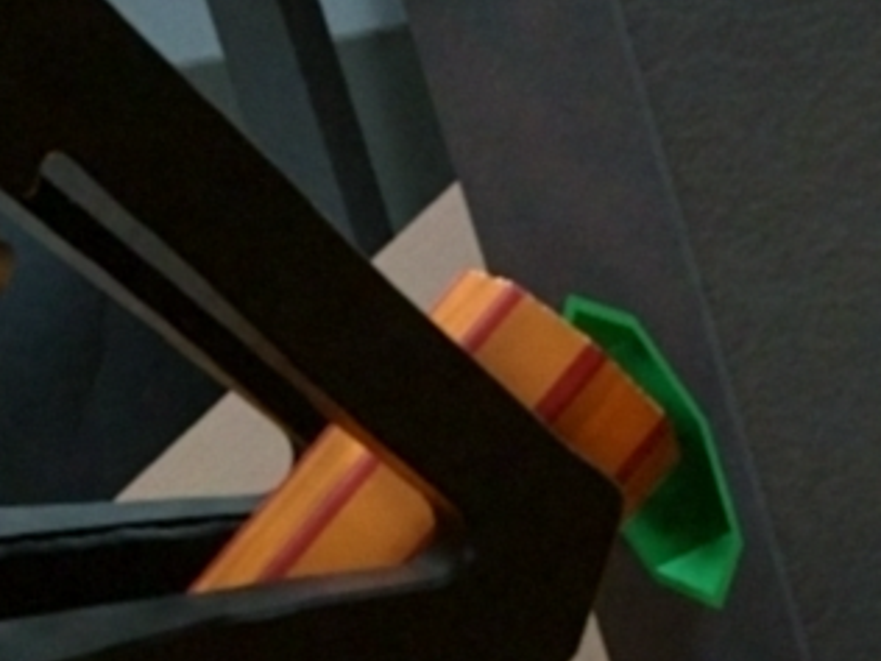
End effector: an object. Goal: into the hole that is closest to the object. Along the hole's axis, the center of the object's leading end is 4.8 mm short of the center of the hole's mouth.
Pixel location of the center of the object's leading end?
[574, 361]

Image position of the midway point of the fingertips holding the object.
[509, 541]

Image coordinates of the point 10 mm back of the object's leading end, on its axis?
[492, 458]

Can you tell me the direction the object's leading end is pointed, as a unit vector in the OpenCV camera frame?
[0.65, -0.76, 0.08]

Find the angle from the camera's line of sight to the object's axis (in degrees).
79

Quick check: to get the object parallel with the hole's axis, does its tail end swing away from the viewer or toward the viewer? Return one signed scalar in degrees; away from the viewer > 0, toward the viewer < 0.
-11

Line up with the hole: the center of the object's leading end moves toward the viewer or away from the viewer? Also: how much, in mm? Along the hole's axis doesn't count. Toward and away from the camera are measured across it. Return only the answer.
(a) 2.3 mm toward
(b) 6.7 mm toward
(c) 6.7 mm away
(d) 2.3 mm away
c

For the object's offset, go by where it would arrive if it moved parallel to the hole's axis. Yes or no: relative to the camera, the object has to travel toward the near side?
No
